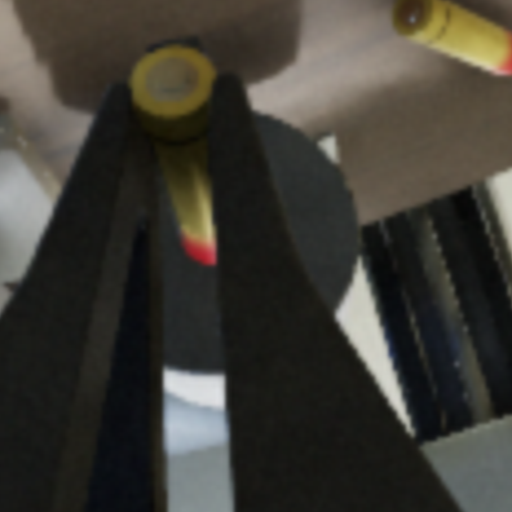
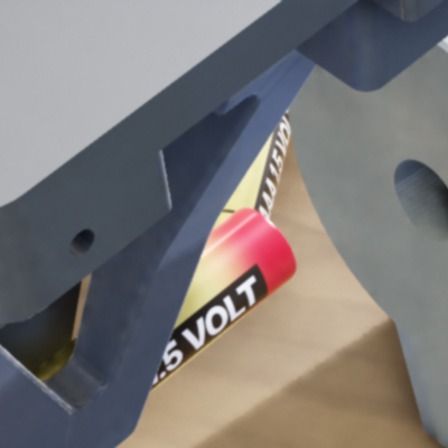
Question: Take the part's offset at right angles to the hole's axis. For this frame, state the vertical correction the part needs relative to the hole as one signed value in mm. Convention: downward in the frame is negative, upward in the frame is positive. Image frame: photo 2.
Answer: -6.2 mm

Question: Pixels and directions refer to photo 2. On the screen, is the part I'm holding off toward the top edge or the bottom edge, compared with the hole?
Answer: top

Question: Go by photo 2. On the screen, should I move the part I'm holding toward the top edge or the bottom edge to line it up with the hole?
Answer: bottom

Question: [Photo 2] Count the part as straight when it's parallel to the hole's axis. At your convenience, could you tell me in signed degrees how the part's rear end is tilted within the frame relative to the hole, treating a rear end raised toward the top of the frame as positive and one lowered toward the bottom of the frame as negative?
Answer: -6°

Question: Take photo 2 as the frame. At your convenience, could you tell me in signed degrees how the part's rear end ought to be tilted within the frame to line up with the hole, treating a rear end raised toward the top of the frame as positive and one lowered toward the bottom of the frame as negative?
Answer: +6°

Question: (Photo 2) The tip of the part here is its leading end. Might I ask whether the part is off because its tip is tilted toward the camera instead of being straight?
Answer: Yes

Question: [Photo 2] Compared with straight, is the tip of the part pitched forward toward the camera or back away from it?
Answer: The tip is pitched forward toward the camera.

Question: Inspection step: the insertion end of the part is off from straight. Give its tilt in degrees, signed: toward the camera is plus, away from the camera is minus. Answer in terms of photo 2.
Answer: 5°

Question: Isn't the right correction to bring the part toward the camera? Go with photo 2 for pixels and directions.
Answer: No

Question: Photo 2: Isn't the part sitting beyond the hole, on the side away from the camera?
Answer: No

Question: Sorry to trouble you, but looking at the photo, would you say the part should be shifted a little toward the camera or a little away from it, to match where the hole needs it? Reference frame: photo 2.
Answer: away
